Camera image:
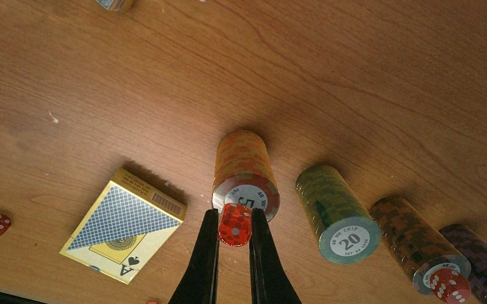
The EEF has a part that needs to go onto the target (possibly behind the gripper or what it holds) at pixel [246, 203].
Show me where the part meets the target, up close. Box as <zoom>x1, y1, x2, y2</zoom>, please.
<zoom>150, 90, 320, 260</zoom>
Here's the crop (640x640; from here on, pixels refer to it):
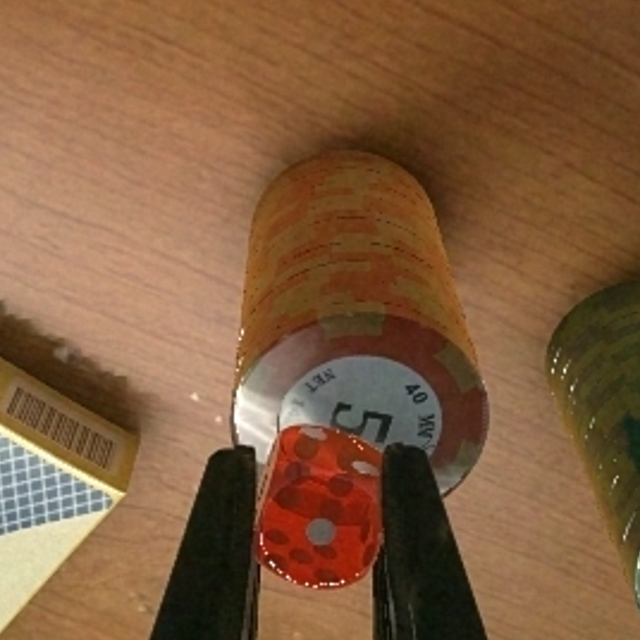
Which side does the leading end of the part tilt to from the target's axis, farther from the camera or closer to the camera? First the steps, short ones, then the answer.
If it were straight, the part would be seen about 39° from end-on
It's seen about 24° from end-on
Its rear end leans 39 - 24 = 15° closer to the camera, so its leading end points farther from the camera
Answer: farther
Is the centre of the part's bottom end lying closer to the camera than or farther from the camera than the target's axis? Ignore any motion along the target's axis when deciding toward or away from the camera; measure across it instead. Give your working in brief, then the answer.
Leading end at (318, 479), target at (360, 425)
Gap along the axis ≈ 13.9 mm
Pushed straight on, it lands at (317, 420)
Its miss has a component of 6.8 px closer to the camera
Scale that way ≈ 5.41 px/mm
Offset = 6.8 / 5.41 = 1.3 mm
Answer: closer
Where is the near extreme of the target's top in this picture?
(355, 312)
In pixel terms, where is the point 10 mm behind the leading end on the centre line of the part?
(320, 511)
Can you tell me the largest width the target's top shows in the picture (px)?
259
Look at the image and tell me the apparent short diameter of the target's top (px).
213
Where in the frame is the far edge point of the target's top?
(364, 526)
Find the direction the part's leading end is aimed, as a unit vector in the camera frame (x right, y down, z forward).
[-0.05, -0.18, 0.98]
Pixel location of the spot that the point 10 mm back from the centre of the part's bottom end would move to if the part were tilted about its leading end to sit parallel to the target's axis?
(319, 527)
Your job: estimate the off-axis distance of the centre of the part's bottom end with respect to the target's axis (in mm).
6.6
